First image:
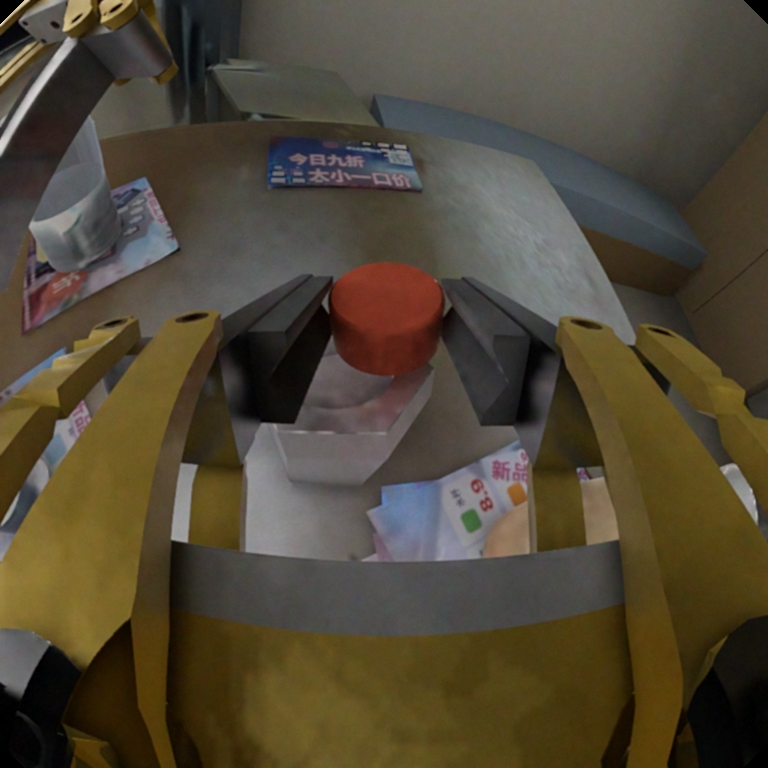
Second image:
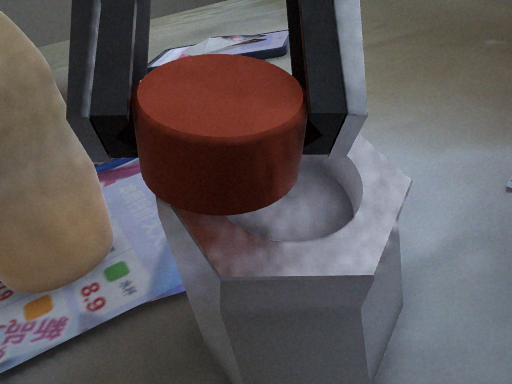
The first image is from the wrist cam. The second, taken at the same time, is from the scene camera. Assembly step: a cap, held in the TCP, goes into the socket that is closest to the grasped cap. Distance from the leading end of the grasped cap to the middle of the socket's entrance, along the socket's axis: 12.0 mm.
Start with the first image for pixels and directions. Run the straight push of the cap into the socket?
Not yet. Swing the cap's tail end 7° farther from the camera, pivoting on its leading end. Shift the cap 19 mm left and 3 mm closer to the camera. Then push it straight in.
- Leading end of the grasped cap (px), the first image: [386, 334]
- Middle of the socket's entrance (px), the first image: [339, 366]
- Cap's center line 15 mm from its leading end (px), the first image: [386, 303]
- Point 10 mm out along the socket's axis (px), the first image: [336, 346]
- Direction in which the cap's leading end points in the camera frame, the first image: [0.00, 0.61, 0.79]
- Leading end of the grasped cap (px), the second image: [221, 160]
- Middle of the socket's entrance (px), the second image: [286, 179]
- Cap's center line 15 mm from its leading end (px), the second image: [221, 109]
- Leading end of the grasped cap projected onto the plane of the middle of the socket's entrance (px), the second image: [221, 192]
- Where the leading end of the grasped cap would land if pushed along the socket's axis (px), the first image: [386, 358]
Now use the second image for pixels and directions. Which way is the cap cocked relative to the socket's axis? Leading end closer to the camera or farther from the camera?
Closer
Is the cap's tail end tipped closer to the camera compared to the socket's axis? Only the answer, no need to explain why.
No
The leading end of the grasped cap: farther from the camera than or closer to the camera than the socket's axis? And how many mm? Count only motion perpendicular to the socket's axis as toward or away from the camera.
7 mm closer
